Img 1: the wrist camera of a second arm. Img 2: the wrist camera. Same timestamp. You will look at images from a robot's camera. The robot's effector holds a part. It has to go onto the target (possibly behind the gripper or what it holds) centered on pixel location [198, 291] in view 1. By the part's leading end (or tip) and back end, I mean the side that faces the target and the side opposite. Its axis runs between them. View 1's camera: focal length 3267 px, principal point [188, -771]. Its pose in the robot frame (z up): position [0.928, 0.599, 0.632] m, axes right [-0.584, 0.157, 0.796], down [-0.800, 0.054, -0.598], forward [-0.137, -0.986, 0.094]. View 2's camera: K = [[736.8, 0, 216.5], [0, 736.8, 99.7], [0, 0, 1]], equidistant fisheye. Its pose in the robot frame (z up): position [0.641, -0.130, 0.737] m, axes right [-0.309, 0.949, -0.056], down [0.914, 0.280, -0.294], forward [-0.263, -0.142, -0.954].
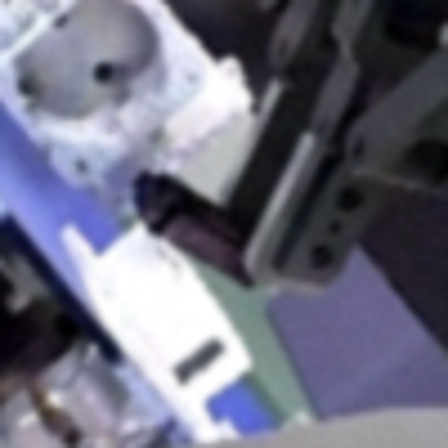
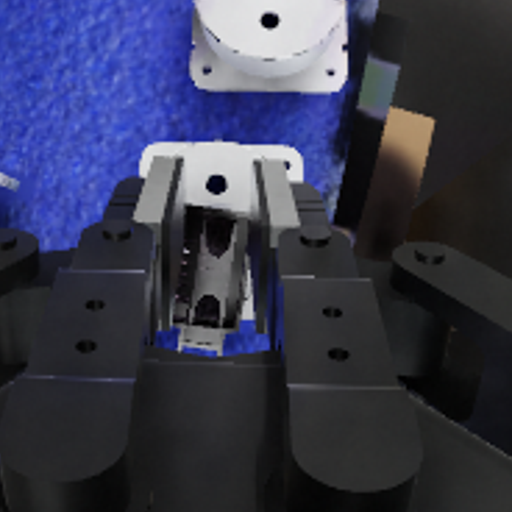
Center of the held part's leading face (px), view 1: [190, 239]
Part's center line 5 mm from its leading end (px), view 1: [203, 222]
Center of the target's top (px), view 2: [214, 222]
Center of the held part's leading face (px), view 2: [208, 271]
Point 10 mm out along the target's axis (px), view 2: [212, 216]
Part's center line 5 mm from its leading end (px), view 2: [208, 277]
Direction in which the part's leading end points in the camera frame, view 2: [0.01, -0.03, 1.00]
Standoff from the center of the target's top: 6.3 mm
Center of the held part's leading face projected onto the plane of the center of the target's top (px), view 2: [210, 273]
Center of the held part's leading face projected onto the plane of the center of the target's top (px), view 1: [169, 256]
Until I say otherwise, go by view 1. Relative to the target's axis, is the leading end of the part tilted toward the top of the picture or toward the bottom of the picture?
Down
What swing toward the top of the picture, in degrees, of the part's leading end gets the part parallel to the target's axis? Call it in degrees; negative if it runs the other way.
13
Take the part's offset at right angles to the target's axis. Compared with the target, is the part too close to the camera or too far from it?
Too close
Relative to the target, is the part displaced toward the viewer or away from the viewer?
Toward the viewer
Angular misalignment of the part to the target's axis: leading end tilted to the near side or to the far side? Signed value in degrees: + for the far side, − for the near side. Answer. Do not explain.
14
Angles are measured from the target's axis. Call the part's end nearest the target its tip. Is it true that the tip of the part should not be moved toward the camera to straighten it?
No
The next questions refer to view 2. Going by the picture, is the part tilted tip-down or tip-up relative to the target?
tip-up
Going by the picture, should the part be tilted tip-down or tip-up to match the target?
tip-down
